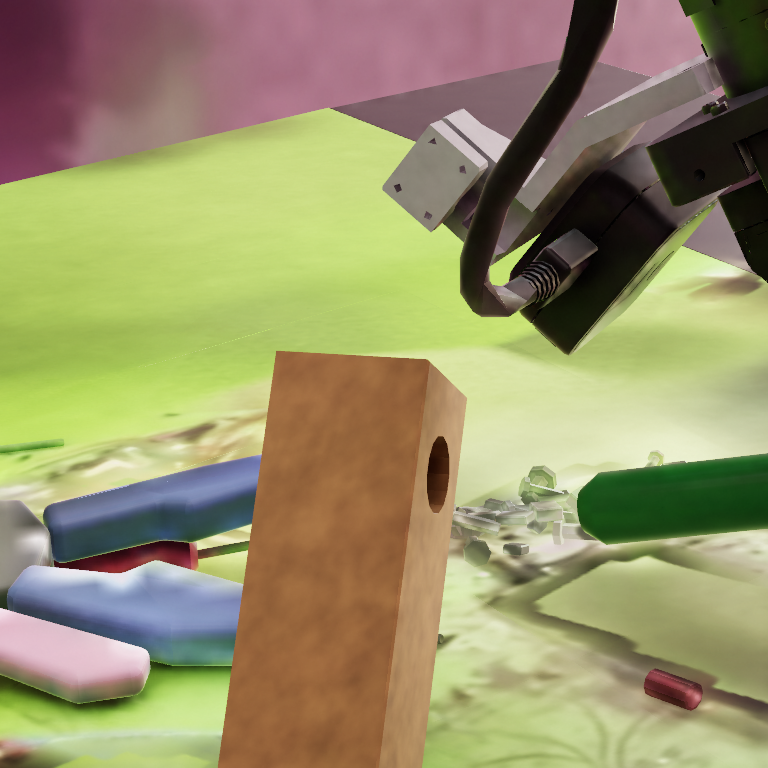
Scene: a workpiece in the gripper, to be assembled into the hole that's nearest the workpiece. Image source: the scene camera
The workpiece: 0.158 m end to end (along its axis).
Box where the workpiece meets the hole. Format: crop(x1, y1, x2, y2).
crop(280, 270, 720, 710)
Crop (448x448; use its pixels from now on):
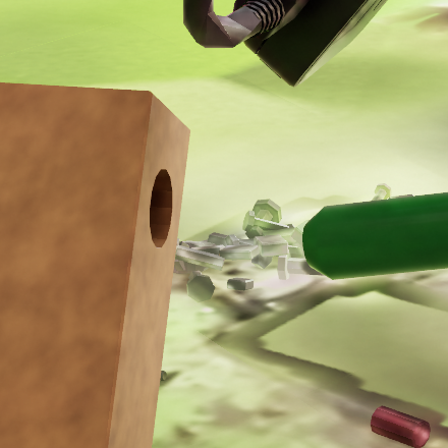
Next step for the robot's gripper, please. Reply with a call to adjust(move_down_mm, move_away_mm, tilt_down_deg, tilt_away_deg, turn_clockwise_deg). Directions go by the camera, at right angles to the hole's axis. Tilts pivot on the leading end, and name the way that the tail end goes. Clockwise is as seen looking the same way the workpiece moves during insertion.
adjust(-5.8, -5.8, 10, 9, 0)
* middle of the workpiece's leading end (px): x=309, y=245
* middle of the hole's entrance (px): x=161, y=208
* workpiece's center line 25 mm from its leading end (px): x=415, y=233
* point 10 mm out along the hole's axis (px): x=203, y=211
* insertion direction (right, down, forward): [-0.95, -0.06, 0.30]
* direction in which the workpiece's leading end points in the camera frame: [-0.89, 0.13, 0.43]
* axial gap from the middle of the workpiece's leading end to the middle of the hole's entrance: 33.7 mm
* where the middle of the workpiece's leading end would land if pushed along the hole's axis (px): x=166, y=234
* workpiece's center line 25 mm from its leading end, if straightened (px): x=419, y=253
